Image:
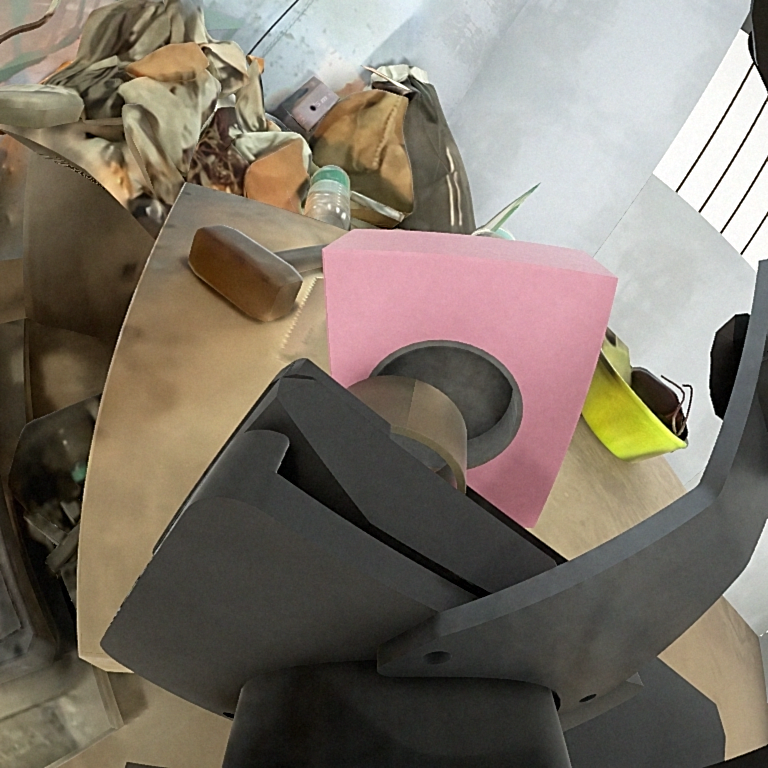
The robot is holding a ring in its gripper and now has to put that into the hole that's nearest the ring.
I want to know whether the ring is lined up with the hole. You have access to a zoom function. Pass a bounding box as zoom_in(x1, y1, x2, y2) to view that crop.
zoom_in(200, 170, 640, 610)
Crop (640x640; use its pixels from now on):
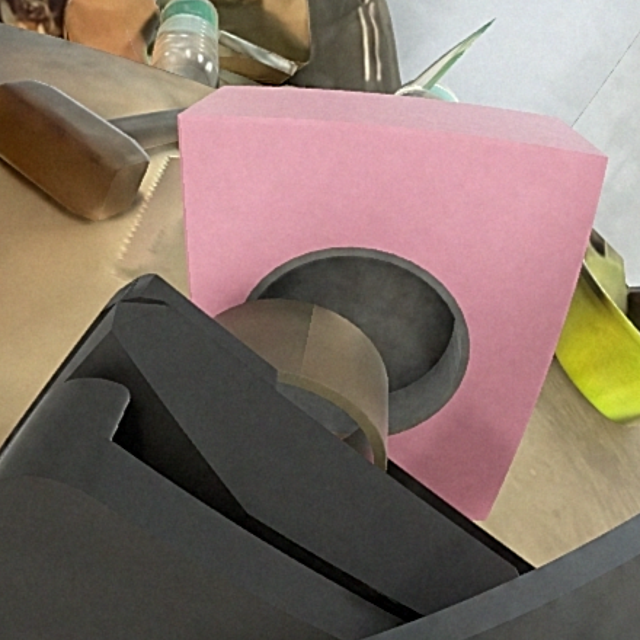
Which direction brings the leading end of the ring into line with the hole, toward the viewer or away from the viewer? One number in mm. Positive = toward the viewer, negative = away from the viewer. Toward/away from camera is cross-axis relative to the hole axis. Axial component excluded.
12.1
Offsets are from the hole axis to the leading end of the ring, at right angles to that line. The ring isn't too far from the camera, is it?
Yes, it is.
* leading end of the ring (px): (285, 385)
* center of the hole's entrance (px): (351, 355)
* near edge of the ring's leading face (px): (297, 299)
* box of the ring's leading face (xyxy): [187, 298, 387, 455]
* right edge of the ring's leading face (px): (385, 402)
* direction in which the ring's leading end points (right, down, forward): [0.17, -0.53, 0.83]
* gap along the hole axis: 2.7 mm
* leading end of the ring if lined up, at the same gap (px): (350, 361)
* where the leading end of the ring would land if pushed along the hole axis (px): (286, 379)
